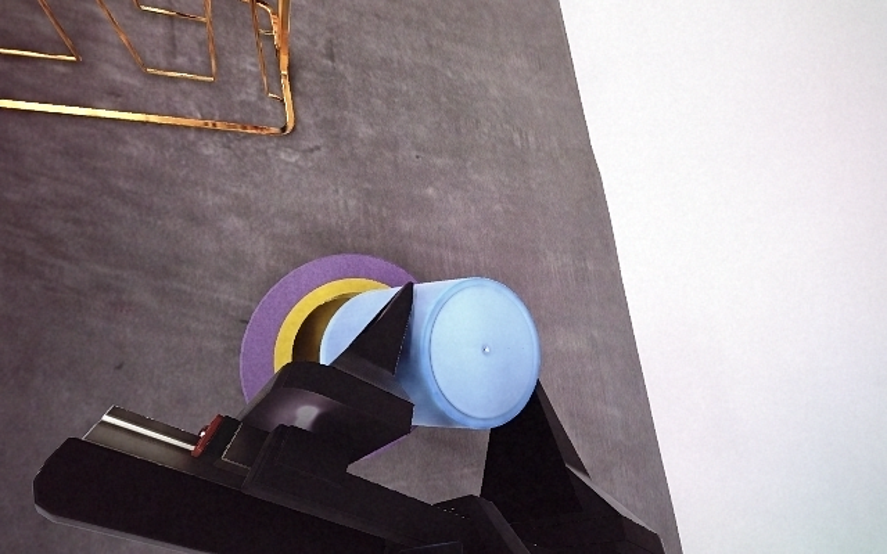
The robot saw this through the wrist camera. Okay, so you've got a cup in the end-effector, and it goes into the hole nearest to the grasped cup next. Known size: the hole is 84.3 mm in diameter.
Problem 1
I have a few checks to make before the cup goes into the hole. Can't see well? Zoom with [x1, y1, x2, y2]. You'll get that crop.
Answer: [250, 180, 560, 490]
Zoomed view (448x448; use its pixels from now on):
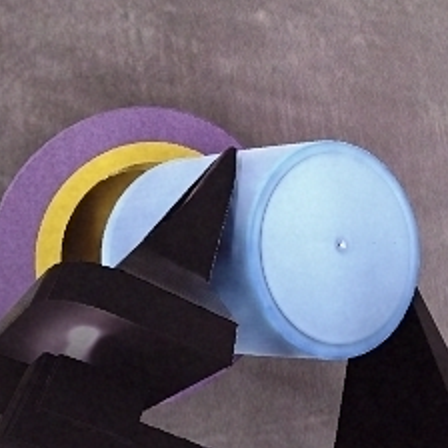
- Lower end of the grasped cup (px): (198, 249)
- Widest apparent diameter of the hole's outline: 184 px
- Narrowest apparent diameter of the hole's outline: 171 px
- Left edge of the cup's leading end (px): (100, 250)
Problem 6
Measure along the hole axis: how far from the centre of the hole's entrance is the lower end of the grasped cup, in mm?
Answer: Unclear from nearly end-on: probably 6 to 32 mm. A side view would help.
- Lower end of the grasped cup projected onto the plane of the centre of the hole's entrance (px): (183, 247)
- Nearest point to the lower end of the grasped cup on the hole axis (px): (168, 250)
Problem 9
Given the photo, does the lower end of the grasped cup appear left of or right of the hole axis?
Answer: Right
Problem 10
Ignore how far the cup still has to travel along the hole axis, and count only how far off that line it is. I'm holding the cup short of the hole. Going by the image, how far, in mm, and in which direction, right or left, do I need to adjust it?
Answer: 13.3 mm, left
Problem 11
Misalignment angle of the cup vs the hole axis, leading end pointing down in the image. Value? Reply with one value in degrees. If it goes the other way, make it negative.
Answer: 3
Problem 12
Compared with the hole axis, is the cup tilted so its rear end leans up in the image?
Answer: Yes
